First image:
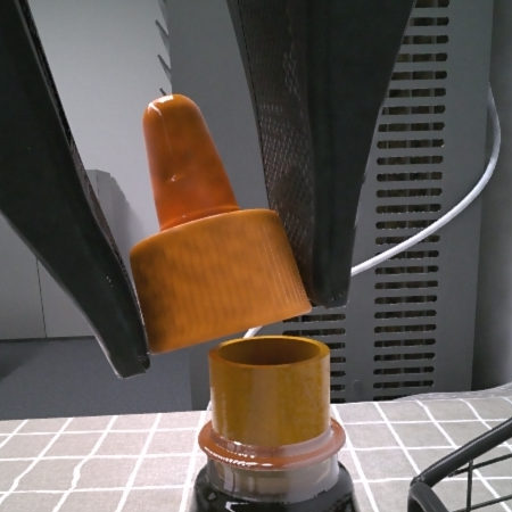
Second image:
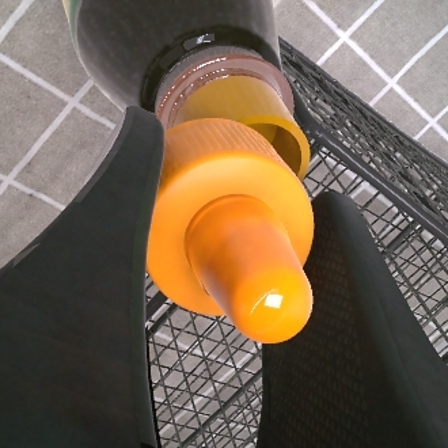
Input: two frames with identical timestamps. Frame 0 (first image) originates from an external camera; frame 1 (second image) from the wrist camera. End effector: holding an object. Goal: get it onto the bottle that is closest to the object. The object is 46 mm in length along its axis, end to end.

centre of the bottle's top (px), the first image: [269, 350]
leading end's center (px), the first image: [232, 333]
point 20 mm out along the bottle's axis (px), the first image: [266, 253]
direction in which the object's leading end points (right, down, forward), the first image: [0.27, 0.96, 0.01]
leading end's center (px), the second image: [206, 199]
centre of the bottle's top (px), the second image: [251, 169]
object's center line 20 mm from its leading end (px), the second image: [233, 239]
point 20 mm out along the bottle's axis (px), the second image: [285, 233]
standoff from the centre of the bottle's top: 5.8 mm
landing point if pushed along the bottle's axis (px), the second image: [199, 181]
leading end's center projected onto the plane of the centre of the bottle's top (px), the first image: [233, 362]

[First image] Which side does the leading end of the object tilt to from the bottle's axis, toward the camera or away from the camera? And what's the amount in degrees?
toward, 12.4 degrees

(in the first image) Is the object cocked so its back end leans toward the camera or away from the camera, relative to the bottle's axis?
away

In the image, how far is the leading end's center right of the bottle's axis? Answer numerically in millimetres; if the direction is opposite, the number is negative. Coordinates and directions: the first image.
-7.2

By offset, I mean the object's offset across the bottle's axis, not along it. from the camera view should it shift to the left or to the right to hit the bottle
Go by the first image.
to the right

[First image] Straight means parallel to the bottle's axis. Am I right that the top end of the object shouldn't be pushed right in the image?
No

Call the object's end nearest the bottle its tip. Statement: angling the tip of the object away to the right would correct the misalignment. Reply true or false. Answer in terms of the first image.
false

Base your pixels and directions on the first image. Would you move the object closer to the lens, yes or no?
No

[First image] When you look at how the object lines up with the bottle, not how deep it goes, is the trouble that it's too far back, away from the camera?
No

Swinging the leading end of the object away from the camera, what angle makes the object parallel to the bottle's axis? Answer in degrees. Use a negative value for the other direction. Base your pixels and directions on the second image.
-17.6
